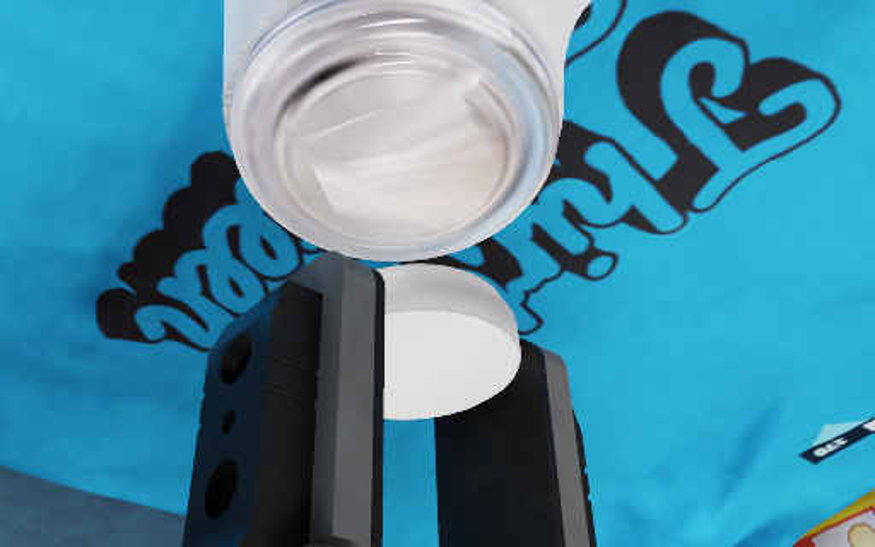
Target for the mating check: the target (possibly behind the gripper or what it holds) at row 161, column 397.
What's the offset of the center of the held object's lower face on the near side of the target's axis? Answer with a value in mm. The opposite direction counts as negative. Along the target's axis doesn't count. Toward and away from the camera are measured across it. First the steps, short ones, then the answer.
Leading end at [411, 320], target at [397, 161]
Gap along the axis ≈ 32.4 mm
Pushed straight on, it lands at [404, 175]
Its miss has a component of 13.4 px to the far side
Scale that way ≈ 4.58 px/mm
Offset = 13.4 / 4.58 = 2.9 mm
Answer: -2.9

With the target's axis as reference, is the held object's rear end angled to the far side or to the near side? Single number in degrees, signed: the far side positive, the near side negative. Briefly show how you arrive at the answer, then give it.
If it were straight, the held object would be seen about 50° from end-on
It's seen about 56° from end-on
Its rear end leans 56 - 50 = 6° to the far side, so its leading end points to the near side
Answer: 6

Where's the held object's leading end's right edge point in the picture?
[505, 314]

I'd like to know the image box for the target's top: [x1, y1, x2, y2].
[278, 60, 515, 245]

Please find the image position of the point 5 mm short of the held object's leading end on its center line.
[413, 350]

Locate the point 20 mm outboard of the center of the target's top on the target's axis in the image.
[401, 246]

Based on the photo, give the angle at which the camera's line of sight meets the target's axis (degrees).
40

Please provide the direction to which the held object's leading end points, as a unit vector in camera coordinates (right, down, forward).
[-0.08, -0.80, 0.59]
